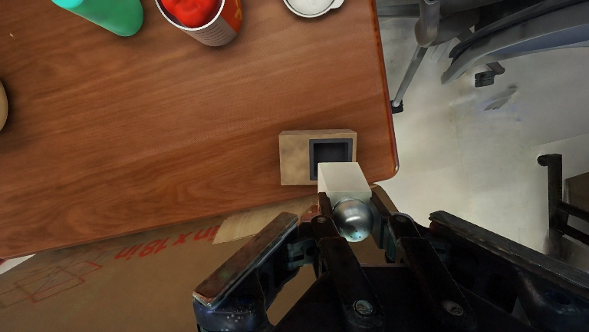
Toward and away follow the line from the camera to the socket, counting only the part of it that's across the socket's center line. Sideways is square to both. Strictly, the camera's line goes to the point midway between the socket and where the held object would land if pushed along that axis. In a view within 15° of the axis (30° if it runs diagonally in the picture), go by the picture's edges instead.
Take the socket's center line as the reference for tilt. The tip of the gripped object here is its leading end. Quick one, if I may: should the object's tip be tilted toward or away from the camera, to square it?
Away

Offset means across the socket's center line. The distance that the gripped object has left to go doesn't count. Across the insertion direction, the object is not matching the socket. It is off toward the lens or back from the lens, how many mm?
Back from the lens, 11.5 mm.

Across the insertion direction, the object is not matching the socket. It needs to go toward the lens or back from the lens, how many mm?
Toward the lens, 11.5 mm.
